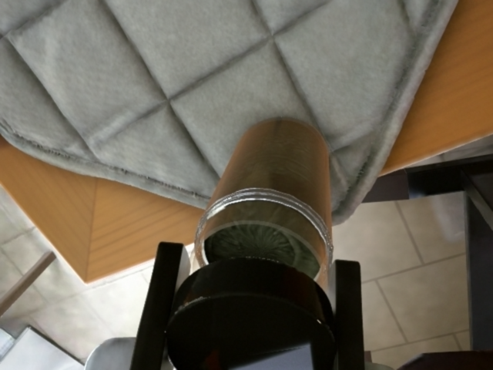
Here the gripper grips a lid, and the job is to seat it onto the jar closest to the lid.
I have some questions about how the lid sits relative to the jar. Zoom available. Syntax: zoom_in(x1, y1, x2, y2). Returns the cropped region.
zoom_in(120, 120, 370, 370)
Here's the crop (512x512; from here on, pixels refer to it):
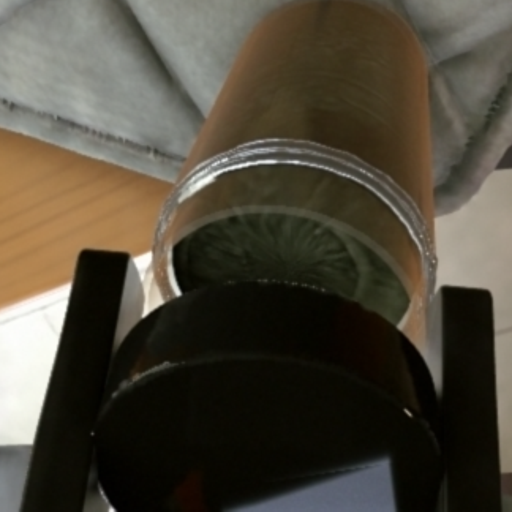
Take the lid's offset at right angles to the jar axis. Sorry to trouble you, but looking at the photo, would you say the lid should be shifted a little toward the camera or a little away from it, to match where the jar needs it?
toward
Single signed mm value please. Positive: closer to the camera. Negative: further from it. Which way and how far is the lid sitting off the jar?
-8.9
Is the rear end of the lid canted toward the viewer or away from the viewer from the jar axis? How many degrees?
3° away
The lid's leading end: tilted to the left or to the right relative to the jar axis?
Left
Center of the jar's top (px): [278, 327]
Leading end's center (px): [270, 402]
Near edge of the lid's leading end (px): [297, 281]
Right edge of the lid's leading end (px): [431, 427]
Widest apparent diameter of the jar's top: 291 px
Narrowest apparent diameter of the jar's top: 222 px
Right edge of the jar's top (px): [423, 359]
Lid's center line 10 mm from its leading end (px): [265, 464]
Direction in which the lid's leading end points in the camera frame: [0.08, -0.52, 0.85]
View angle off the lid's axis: 50°
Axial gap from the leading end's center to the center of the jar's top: 5.2 mm
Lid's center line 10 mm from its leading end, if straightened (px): [259, 460]
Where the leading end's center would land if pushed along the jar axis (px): [276, 375]
